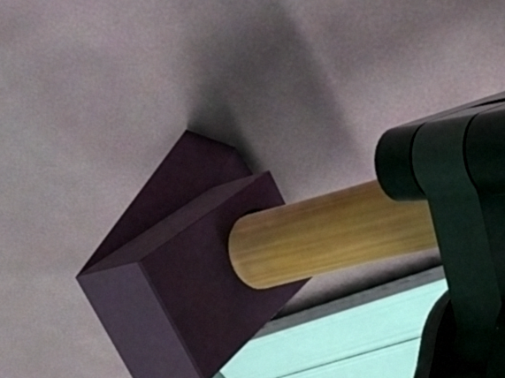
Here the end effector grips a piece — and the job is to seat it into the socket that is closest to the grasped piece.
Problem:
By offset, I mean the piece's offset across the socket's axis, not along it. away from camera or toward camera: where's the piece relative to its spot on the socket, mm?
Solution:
toward camera, 13.8 mm
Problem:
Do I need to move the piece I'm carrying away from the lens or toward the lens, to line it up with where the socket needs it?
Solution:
I need to move it away from the lens.
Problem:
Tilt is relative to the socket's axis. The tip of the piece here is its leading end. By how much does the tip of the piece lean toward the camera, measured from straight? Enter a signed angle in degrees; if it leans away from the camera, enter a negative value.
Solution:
4°
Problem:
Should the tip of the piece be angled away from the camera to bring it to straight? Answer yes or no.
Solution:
yes
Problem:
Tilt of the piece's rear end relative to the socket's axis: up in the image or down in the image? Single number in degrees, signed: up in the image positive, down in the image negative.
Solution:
1
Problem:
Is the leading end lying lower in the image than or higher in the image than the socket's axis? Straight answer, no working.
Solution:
lower
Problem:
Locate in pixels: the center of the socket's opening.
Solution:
[262, 244]
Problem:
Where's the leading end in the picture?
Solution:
[252, 252]
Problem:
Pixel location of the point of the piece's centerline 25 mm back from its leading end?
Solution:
[306, 238]
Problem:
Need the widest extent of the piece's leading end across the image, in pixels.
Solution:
74
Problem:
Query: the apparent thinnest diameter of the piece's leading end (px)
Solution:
49
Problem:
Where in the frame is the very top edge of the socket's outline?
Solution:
[254, 208]
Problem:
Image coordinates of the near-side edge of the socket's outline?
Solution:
[236, 250]
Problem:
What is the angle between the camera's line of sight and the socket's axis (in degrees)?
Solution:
47
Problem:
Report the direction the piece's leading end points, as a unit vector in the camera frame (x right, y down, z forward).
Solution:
[-0.83, 0.25, 0.50]
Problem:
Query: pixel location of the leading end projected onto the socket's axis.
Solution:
[276, 241]
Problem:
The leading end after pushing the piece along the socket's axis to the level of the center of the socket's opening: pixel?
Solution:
[238, 255]
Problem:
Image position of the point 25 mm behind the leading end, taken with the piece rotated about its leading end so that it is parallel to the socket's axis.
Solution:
[304, 240]
